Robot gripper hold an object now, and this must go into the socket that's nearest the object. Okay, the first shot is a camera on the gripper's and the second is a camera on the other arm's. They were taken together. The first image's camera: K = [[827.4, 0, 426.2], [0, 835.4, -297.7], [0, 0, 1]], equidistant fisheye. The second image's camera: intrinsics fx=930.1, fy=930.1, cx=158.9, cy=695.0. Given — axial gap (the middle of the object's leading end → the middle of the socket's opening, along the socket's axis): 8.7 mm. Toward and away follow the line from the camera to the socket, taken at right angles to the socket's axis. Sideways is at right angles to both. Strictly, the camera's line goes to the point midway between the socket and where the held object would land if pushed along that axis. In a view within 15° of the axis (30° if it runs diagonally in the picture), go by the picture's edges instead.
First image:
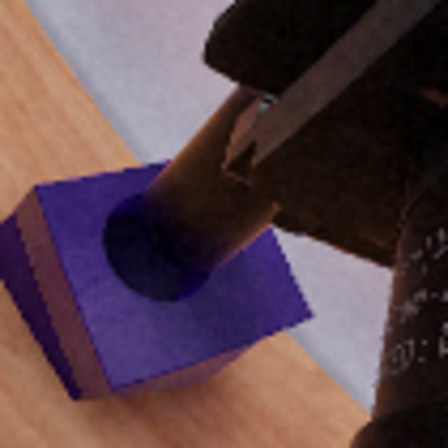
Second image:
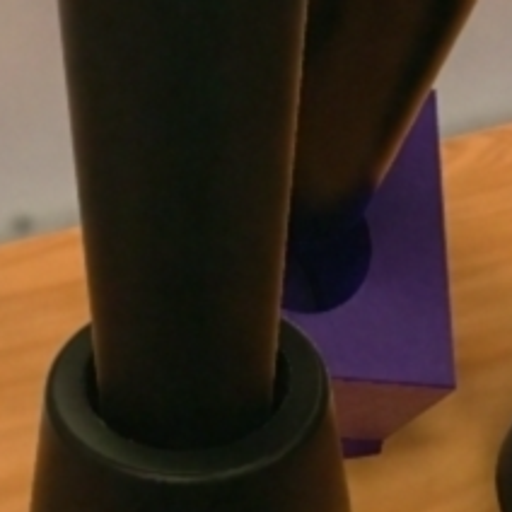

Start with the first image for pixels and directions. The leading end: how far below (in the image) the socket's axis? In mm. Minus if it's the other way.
-7.5
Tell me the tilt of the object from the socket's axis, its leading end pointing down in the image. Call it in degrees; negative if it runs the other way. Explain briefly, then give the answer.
Leading end at (186, 224)
20 mm back along its center line: (211, 201)
If it were straight, that would be at (209, 209)
The difference has a component of 8.6 px up in the image
At about 2.86 px/mm, that's 8.6 / 2.86 = 3.0 mm
Its back end leans asin(3.0 / 20) = 9° that way, so its leading end points down in the image
So: 9
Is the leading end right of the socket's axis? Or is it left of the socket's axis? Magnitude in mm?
right, 5.0 mm
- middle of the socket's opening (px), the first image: (159, 246)
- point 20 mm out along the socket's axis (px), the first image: (181, 232)
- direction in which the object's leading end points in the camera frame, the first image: [-0.57, 0.76, 0.31]
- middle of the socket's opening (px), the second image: (297, 234)
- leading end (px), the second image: (296, 176)
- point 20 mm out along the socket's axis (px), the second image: (335, 182)
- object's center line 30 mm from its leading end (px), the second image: (341, 66)
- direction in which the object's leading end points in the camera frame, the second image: [-0.15, 0.18, 0.97]
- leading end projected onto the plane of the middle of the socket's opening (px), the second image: (281, 199)
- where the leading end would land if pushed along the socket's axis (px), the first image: (177, 230)
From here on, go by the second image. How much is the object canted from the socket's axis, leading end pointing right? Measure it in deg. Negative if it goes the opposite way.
9
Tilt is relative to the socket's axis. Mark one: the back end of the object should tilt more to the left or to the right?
right
